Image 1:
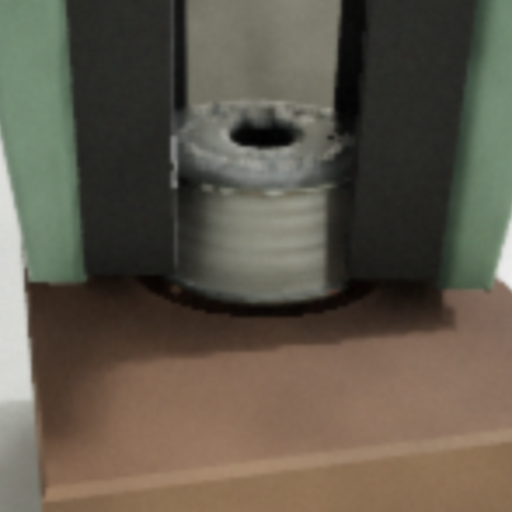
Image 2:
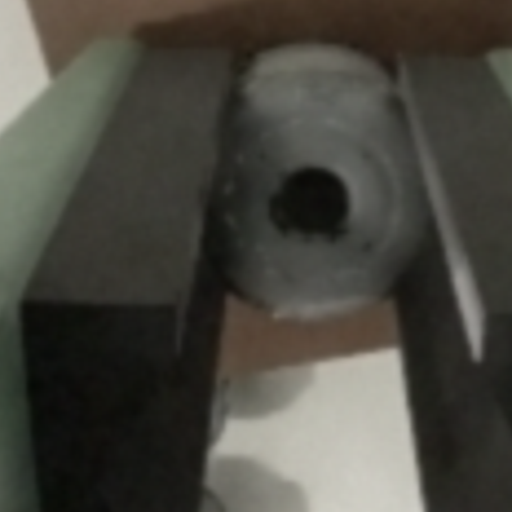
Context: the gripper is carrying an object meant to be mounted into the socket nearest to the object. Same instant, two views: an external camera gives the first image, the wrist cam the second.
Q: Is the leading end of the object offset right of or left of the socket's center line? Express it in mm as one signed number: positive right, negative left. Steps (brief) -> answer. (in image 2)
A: Leading end at (312, 157), socket at (311, 166)
Gap along the axis ≈ 1.4 mm
Pushed straight in, it lands at (311, 151)
Its miss has a component of 0.8 px right
Scale that way ≈ 10.84 px/mm
Offset = 0.8 / 10.84 = 0.1 mm
Final answer: 0.1
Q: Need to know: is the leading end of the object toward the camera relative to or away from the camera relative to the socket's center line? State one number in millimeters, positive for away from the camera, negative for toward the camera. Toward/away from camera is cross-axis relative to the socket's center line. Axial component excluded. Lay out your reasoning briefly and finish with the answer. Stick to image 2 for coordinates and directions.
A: Image 2: leading end at (312, 157), socket at (311, 166)
Image 1: leading end at (258, 252), socket at (257, 259)
Let g be the gap along the axis, d the offset away from image 2's camera, and s the offset to the right in image 2
s ≈ 0.1 mm
In image 2 it looks -0.8 mm out along the axis: 0.4 g + 0.92 d = -0.8
In image 1 it looks 0.7 mm out along the axis: 0.92 g + 0.4 d - 0.03 s = 0.7
Solving: g = 1.4 mm, d = -1.5 mm
Final answer: -1.5
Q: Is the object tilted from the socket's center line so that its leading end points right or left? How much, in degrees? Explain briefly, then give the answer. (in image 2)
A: Leading end at (312, 157)
10 mm back along its center line: (313, 195)
If it were straight, that would be at (313, 204)
The difference has a component of 0.5 px right
At about 12.04 px/mm, that's 0.5 / 12.04 = 0.0 mm
Its tail end leans asin(0.0 / 10) = 0° that way
Final answer: 0°
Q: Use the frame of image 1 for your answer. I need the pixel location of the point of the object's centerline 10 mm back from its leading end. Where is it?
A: (261, 153)
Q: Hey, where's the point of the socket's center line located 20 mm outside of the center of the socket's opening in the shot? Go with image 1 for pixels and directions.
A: (264, 50)
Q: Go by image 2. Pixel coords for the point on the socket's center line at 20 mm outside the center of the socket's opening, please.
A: (313, 269)
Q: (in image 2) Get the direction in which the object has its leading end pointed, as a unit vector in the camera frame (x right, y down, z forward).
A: [0.00, -0.42, 0.91]
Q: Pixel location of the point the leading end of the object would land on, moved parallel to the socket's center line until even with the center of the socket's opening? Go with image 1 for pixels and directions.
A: (258, 266)
